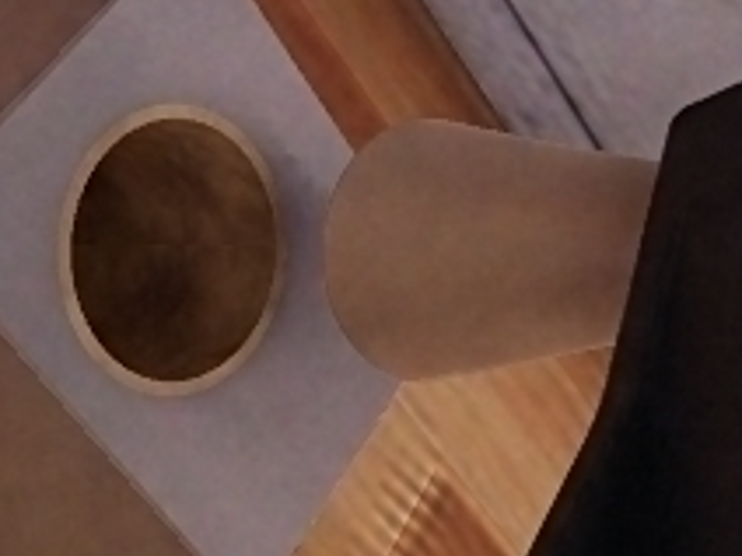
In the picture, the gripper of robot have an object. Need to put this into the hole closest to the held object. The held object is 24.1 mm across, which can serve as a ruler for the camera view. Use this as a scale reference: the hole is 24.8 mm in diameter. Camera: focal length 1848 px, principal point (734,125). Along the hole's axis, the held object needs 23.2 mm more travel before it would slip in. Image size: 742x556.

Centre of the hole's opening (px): (179,249)
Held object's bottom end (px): (426,250)
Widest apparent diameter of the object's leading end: 264 px
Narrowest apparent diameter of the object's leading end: 208 px
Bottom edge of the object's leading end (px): (426,383)
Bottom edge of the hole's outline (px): (177,381)
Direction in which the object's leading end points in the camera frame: [-0.75, 0.05, 0.66]
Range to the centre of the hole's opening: 18.2 cm
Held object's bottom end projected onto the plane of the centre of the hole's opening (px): (246,251)
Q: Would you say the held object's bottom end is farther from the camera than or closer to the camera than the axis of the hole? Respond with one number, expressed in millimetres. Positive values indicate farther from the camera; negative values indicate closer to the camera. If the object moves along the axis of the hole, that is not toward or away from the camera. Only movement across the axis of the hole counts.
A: 8.4
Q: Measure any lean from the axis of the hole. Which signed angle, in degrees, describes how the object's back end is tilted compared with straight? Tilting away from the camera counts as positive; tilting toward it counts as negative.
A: -10.1°
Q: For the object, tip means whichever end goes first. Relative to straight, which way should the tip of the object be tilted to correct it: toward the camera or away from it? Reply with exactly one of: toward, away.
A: toward
